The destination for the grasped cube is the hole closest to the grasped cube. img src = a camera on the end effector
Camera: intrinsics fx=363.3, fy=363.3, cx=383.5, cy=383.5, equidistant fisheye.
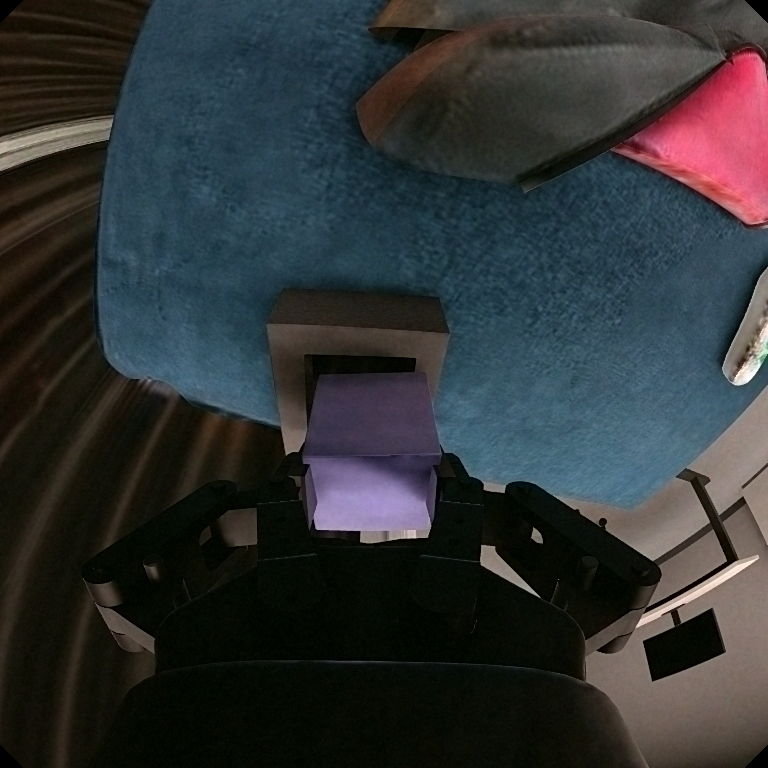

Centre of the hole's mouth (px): (356,397)
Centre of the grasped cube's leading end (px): (371,414)
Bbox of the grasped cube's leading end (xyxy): [316, 371, 426, 449]
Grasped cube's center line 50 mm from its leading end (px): (370,494)
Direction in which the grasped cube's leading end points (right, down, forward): [-0.01, -0.59, 0.81]
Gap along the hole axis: 8.2 mm
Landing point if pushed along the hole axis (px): (371,402)
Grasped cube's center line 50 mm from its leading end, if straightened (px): (371,500)

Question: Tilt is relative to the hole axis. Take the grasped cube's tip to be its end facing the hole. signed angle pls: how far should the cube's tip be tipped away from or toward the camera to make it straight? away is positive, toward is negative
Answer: -5°

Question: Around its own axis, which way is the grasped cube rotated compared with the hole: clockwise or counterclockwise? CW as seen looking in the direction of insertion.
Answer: Counterclockwise

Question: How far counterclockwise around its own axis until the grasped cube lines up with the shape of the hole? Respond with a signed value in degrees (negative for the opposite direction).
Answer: -4

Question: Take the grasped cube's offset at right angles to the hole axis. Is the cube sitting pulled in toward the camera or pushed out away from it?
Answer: Pushed out away from the camera, 3.3 mm.

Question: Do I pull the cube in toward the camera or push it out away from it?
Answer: Pull it in toward the camera, 3.3 mm.

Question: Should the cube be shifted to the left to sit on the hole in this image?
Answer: Yes

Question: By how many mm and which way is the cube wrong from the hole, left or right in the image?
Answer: 7.9 mm right

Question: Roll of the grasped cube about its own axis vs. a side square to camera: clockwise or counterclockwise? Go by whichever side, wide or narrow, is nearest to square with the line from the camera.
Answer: Counterclockwise
